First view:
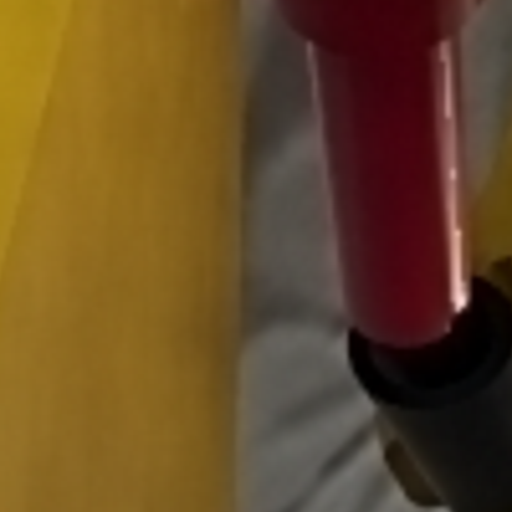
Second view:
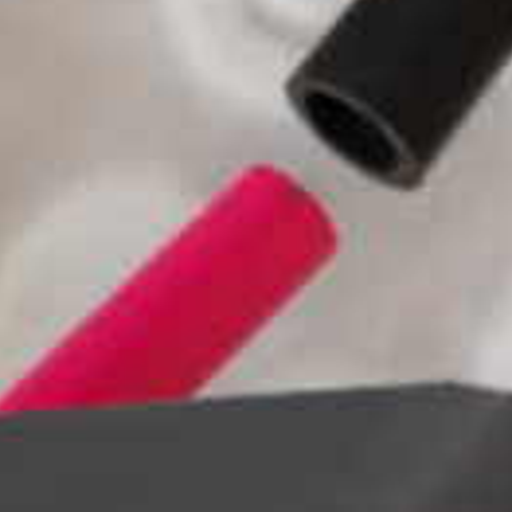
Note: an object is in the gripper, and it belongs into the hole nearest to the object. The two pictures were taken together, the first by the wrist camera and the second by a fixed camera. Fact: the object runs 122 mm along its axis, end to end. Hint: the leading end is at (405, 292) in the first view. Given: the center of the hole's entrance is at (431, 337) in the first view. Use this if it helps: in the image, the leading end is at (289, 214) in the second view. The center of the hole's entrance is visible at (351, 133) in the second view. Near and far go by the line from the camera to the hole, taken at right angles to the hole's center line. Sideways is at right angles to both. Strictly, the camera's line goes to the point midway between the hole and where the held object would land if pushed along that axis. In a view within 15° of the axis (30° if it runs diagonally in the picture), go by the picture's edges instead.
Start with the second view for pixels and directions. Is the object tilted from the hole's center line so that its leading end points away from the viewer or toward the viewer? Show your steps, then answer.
If it were straight, the object would be seen about 73° from end-on
It's seen about 64° from end-on
Its tail end leans 73 - 64 = 9° toward the viewer, so its leading end points away from the viewer
Answer: away
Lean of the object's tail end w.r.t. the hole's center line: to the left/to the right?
left
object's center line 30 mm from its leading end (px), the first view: (382, 27)
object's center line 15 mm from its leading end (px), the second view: (104, 392)
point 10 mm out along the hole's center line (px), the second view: (250, 263)
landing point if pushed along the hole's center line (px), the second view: (352, 133)
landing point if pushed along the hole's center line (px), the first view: (431, 337)
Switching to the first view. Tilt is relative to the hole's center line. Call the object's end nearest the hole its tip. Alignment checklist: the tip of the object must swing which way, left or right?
right
